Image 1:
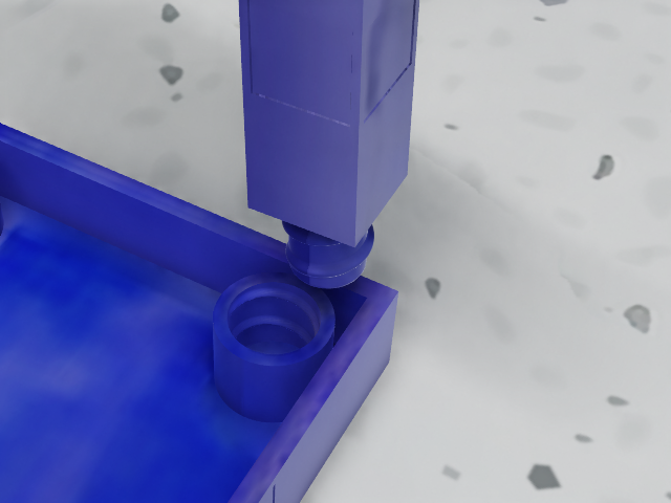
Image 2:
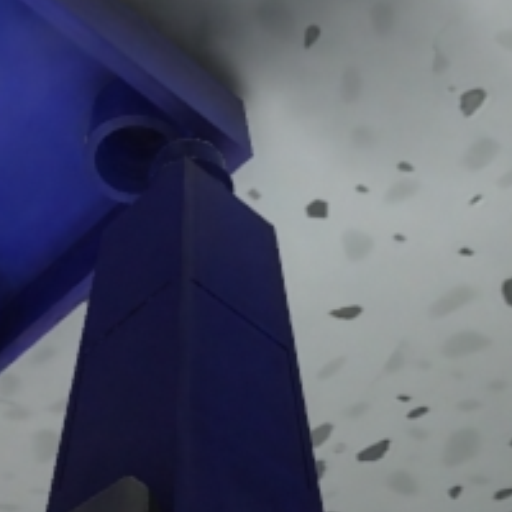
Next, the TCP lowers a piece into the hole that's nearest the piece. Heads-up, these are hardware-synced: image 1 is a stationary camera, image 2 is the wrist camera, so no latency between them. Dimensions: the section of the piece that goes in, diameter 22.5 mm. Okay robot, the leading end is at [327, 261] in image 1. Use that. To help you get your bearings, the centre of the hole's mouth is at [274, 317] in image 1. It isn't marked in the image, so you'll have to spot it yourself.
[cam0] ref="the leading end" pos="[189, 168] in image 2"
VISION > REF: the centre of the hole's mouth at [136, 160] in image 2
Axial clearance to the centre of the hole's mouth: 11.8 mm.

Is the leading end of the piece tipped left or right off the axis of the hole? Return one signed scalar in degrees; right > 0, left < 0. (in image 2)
1.7
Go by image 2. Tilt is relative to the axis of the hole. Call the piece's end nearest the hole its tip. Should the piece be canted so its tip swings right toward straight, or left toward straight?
Left
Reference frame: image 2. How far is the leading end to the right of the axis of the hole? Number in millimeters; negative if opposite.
15.6
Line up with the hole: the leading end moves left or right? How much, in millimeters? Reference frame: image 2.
15.6 mm left
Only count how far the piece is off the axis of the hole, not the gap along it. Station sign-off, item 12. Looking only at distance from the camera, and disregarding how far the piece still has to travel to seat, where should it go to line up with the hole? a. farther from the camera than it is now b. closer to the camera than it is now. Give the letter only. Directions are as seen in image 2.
a
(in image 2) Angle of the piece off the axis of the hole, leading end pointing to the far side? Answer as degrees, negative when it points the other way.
2.5
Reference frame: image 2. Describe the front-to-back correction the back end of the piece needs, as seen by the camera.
Leaning away from the camera
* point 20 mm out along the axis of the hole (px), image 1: [275, 267]
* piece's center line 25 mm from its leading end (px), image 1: [328, 192]
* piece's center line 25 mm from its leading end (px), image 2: [188, 226]
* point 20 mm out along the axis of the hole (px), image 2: [131, 205]
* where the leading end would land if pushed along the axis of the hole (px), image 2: [188, 143]
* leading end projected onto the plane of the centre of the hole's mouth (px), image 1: [325, 290]
